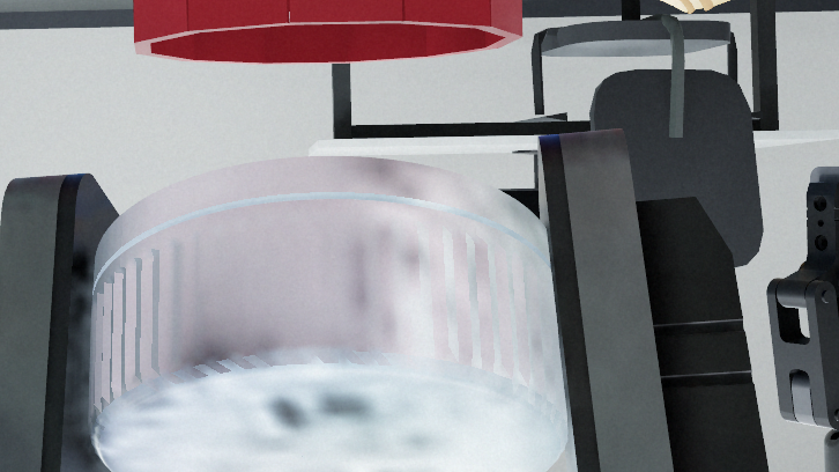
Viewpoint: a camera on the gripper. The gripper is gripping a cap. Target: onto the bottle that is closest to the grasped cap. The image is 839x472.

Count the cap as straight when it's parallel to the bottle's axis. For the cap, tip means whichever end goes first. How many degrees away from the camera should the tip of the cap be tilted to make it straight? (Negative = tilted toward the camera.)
-29°
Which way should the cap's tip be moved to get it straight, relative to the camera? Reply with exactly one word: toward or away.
toward
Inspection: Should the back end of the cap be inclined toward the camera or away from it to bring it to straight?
The back end should be inclined 29° away from the camera.
